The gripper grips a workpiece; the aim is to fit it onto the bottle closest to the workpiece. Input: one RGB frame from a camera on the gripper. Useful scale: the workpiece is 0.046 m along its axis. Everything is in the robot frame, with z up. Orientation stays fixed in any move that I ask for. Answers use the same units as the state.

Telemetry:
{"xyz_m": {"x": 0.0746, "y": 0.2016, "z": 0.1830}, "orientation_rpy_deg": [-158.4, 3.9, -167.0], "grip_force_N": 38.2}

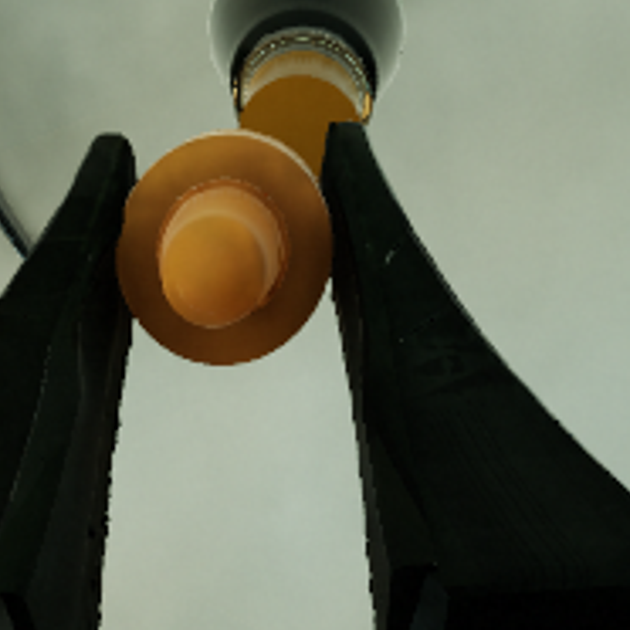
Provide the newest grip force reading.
38.2 N
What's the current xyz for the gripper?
{"x": 0.0746, "y": 0.2016, "z": 0.1830}
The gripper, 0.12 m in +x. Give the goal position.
{"x": 0.1946, "y": 0.2016, "z": 0.1830}
